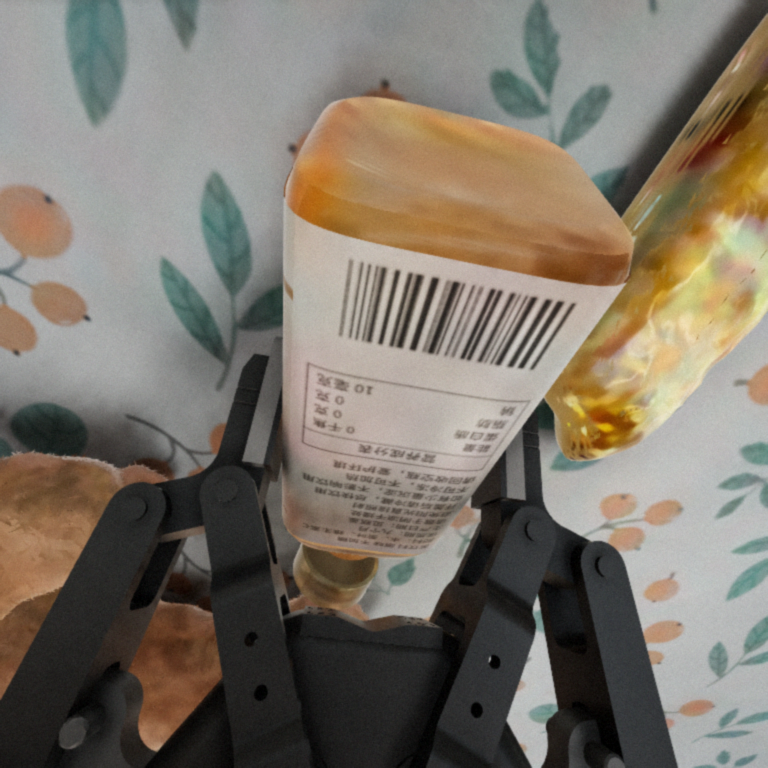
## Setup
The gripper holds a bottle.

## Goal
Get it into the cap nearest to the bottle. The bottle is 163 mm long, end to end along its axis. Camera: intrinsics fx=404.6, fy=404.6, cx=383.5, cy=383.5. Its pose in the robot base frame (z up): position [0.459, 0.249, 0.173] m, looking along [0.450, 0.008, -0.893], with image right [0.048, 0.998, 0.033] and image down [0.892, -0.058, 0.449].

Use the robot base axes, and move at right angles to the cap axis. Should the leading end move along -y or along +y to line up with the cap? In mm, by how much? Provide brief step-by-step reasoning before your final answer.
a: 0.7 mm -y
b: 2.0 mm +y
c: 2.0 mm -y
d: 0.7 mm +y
Move right ≈ 1.7 mm, along [0.40, 0.86, 0.31]
Move farther from the camera ≈ 1.9 mm, along [0.13, 0.28, -0.95]
y: 1.7 × 0.86 + 1.9 × 0.28 = 2.0 mm
Answer: b
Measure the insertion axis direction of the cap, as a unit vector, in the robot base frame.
[0.91, -0.42, 0.00]
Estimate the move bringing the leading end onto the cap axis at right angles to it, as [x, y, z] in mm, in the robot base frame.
[0.9, 2.0, -1.3]
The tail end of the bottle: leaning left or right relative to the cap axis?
Left
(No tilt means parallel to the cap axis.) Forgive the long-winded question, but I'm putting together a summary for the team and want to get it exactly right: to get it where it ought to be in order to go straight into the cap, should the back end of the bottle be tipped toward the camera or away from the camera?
Away
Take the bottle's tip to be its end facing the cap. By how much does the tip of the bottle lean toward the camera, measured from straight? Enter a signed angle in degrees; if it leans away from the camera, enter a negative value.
-23°
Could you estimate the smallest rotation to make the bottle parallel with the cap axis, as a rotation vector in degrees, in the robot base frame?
[-9, -19, -11]
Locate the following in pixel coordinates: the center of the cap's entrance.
(341, 551)
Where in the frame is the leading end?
(352, 522)
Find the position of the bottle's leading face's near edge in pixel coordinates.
(336, 556)
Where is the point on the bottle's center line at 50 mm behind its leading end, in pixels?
(368, 467)
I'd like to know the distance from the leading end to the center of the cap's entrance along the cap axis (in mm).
21.7 mm
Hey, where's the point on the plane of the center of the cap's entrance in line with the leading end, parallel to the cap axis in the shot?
(337, 552)
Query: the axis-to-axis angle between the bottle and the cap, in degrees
23°
